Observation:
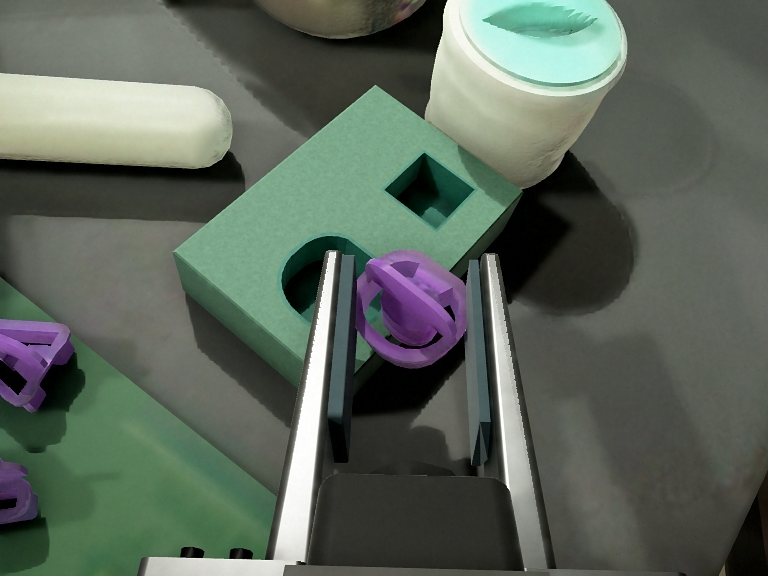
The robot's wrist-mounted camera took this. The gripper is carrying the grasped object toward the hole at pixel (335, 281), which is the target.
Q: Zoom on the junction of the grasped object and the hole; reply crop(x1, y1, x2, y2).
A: crop(90, 140, 520, 570)
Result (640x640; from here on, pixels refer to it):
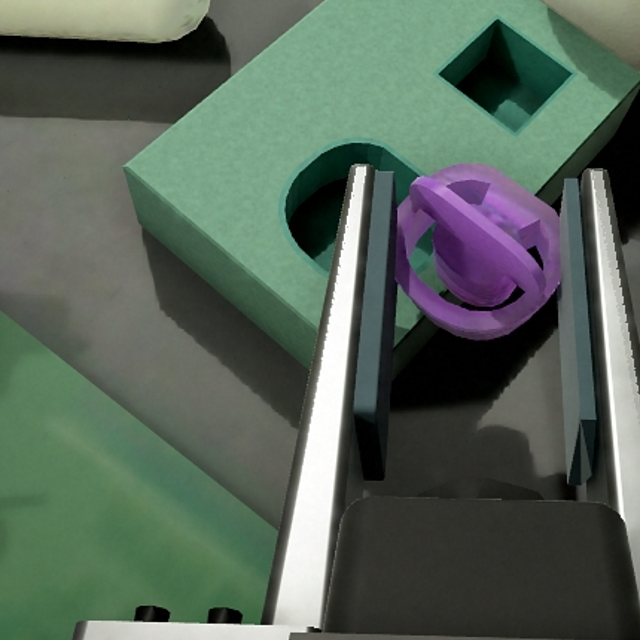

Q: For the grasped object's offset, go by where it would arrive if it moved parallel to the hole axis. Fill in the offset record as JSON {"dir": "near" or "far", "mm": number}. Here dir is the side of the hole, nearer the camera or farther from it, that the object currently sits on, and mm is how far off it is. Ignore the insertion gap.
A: {"dir": "near", "mm": 11.5}

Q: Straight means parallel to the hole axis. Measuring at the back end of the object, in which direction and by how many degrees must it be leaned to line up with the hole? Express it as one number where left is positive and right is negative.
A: -8°

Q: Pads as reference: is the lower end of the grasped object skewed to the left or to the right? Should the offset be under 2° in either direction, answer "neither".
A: neither

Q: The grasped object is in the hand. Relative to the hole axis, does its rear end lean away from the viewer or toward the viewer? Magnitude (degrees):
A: 6° toward
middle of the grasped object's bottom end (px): (476, 268)
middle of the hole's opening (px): (365, 211)
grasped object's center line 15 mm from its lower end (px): (477, 235)
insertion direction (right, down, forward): [-0.13, 0.45, 0.88]
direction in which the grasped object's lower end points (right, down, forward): [0.02, 0.40, 0.92]
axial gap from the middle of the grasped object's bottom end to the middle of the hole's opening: 11.8 mm
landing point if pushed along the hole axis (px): (465, 295)
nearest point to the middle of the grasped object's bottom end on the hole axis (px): (370, 180)
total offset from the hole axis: 24.8 mm
